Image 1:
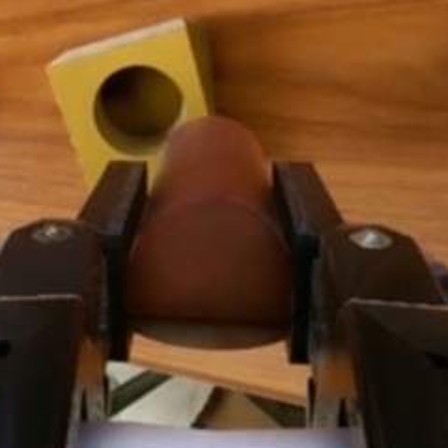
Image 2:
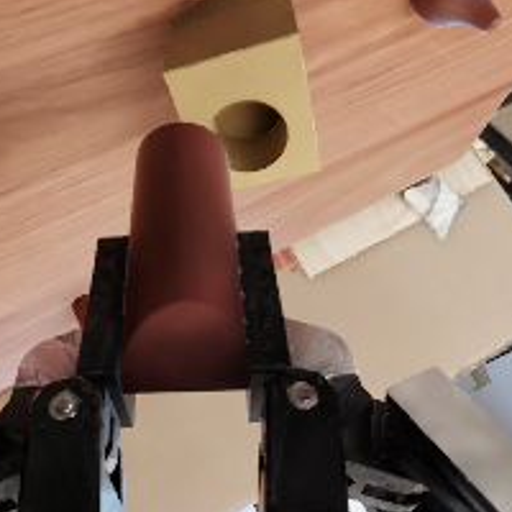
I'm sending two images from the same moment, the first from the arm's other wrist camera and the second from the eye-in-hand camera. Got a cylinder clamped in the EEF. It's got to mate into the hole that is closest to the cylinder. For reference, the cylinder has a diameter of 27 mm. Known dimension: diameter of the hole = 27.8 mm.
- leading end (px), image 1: (211, 166)
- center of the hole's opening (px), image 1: (139, 112)
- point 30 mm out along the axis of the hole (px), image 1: (135, 137)
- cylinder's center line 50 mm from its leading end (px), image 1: (210, 243)
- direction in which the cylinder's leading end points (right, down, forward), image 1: [0.05, -0.35, 0.94]
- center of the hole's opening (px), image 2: (247, 138)
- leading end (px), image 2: (182, 162)
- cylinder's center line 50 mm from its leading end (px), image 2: (184, 292)
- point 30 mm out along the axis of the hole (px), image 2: (249, 192)
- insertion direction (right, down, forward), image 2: [0.04, -0.73, 0.69]
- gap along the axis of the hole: 0.0275 m
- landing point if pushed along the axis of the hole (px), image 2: (188, 115)
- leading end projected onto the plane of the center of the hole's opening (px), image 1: (204, 139)

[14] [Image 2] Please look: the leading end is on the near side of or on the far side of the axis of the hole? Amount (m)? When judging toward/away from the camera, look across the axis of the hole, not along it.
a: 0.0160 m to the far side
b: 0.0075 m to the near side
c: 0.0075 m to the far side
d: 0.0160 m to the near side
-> b

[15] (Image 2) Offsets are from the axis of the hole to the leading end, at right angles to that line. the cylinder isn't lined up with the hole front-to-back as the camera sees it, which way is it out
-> forward, toward the camera

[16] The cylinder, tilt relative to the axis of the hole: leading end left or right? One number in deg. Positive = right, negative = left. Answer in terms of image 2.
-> -4.9
